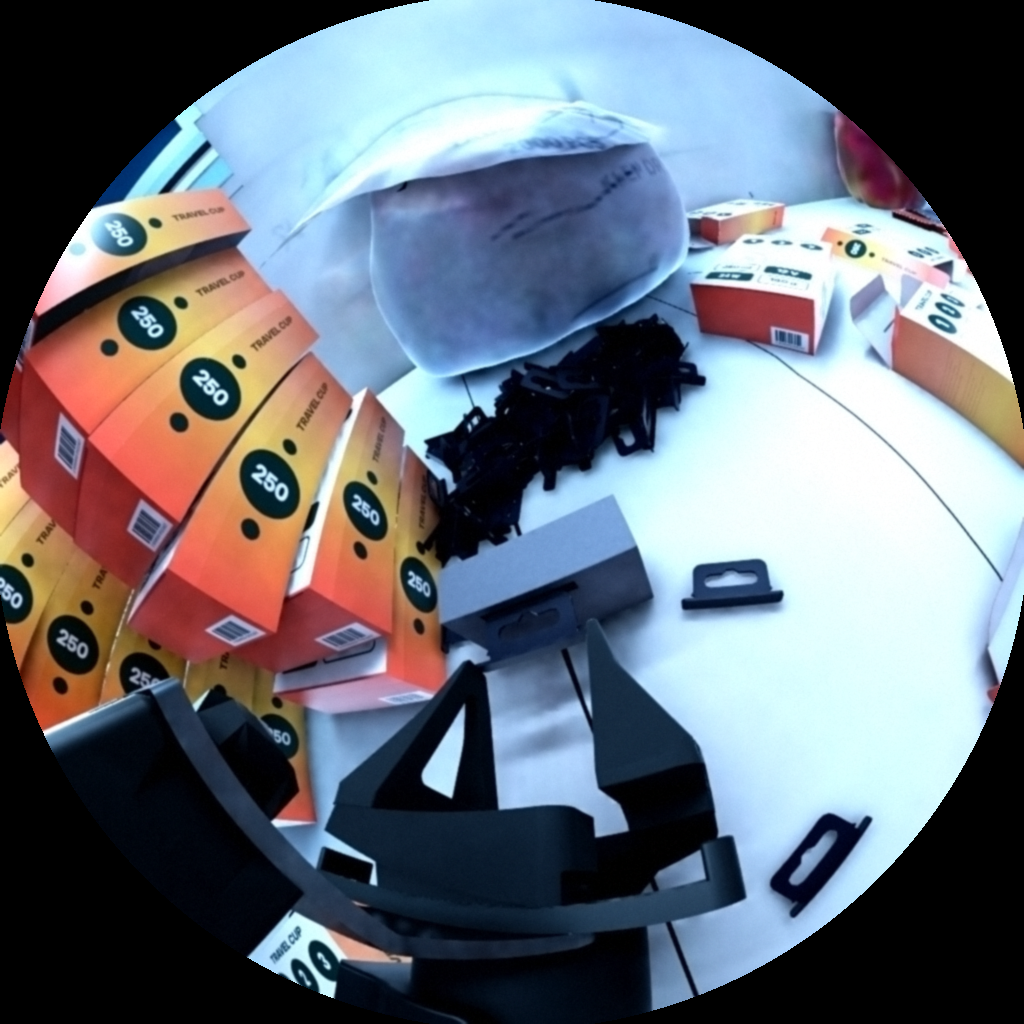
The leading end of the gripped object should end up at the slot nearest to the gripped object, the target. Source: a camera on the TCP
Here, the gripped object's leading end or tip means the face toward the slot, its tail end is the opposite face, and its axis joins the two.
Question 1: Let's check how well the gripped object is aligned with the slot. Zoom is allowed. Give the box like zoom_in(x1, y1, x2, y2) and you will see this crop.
zoom_in(440, 490, 660, 710)
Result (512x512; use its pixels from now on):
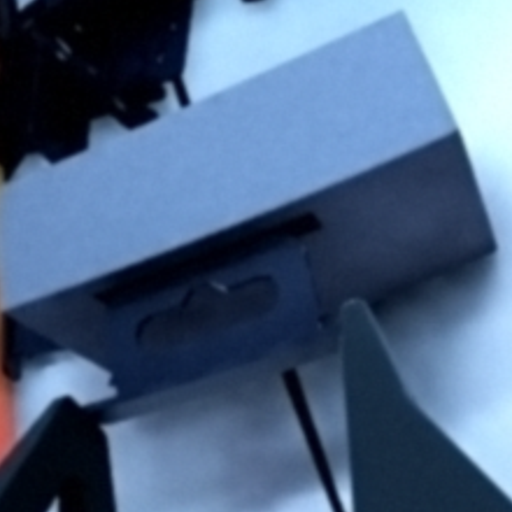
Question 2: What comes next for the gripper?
It's lined up and straight, so slide it straight in.
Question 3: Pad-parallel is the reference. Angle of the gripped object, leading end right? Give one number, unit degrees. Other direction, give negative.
-0.2
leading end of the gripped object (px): (198, 265)
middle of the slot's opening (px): (205, 263)
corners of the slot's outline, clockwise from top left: (92, 295), (311, 211), (323, 227), (110, 307)
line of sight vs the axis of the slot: 61.5°
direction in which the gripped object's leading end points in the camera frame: [-0.14, -0.71, 0.69]
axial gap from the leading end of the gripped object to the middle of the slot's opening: 1.0 mm
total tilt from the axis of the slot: 0.8°
